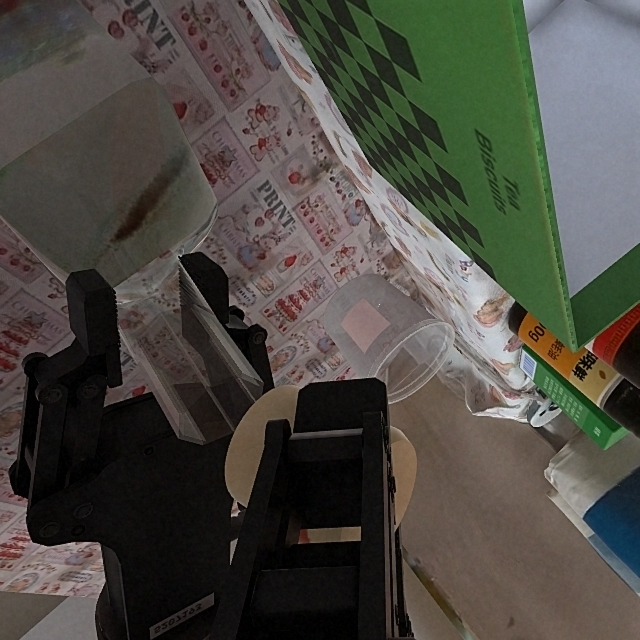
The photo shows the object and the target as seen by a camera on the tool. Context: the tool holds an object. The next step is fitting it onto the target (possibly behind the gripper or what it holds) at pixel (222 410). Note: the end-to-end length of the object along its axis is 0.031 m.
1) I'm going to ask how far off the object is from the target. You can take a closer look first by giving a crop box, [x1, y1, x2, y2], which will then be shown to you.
[120, 300, 350, 530]
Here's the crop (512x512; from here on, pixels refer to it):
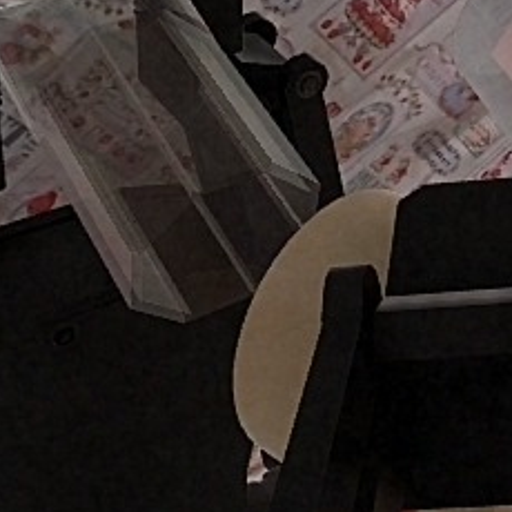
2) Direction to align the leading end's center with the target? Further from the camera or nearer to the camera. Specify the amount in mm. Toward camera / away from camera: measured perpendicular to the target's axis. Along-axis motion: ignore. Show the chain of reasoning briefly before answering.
Leading end at (338, 322), target at (227, 245)
Gap along the axis ≈ 15.3 mm
Pushed straight on, it lands at (271, 223)
Its miss has a component of 6.1 px further from the camera
Scale that way ≈ 4.91 px/mm
Offset = 6.1 / 4.91 = 1.2 mm
Answer: nearer, 1.2 mm
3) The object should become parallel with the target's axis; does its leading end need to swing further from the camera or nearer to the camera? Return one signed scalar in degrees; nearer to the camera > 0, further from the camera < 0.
10
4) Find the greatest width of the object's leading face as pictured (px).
289 px
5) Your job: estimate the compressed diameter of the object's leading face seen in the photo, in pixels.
160 px
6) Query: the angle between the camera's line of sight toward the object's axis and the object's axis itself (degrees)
55°
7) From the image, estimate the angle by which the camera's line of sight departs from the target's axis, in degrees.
56°
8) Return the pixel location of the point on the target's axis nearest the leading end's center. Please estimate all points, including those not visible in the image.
(293, 347)
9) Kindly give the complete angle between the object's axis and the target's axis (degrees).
24°
